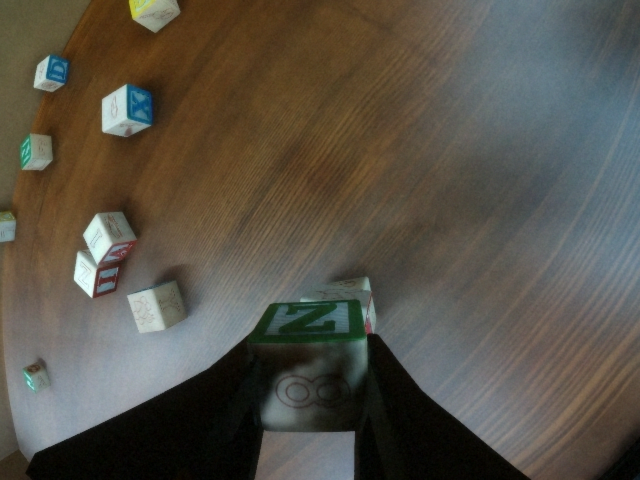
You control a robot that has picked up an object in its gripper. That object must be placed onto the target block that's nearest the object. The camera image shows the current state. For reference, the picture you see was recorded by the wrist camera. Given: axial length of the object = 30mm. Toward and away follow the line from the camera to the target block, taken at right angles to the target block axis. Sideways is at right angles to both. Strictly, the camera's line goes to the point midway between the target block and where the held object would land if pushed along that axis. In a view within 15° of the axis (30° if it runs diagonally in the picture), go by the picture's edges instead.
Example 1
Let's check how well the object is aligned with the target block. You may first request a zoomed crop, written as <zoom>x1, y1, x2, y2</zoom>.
<zoom>230, 190, 470, 430</zoom>
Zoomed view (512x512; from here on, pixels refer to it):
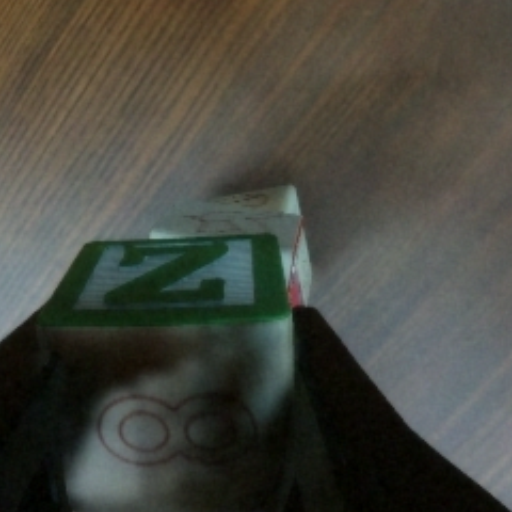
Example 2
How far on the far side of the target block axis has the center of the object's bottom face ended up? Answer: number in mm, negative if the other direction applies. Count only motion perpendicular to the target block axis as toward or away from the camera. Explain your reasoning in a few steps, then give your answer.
Leading end at [186, 323], target block at [213, 306]
Gap along the axis ≈ 31.6 mm
Pushed straight on, it lands at [221, 260]
Its miss has a component of 44.8 px nearer to the camera
Scale that way ≈ 4.39 px/mm
Offset = 44.8 / 4.39 = 10.2 mm
Final answer: -10.2
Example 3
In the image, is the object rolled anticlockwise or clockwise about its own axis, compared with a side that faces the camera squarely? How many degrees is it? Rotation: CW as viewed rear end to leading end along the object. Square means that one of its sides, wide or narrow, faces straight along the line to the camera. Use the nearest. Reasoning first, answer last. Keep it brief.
Across its leading end, its midline runs from [95, 325] to [280, 318]
Square to the camera, that would run from [95, 308] to [278, 335]
So it's rolled about 12° anticlockwise
Final answer: Anticlockwise, 12°
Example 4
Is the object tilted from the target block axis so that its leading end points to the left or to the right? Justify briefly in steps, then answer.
Leading end at [186, 323]
30 mm back along its center line: [170, 429]
If it were straight, that would be at [130, 419]
The difference has a component of 39.1 px to the right
At about 8.17 px/mm, that's 39.1 / 8.17 = 4.8 mm
Its rear end leans asin(4.8 / 30) = 9° that way, so its leading end points to the left
Final answer: Left
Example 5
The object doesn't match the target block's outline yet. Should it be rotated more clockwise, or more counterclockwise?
It should be rotated more clockwise.
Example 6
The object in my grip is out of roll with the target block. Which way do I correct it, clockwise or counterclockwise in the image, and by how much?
Clockwise, by 9°.
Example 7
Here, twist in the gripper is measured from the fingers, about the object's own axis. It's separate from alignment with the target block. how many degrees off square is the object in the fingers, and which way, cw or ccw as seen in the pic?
9° ccw
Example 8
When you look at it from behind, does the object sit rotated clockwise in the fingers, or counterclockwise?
counterclockwise
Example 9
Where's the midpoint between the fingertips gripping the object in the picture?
[186, 332]
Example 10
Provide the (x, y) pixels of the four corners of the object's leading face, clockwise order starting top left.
[84, 240], [277, 231], [282, 396], [106, 401]
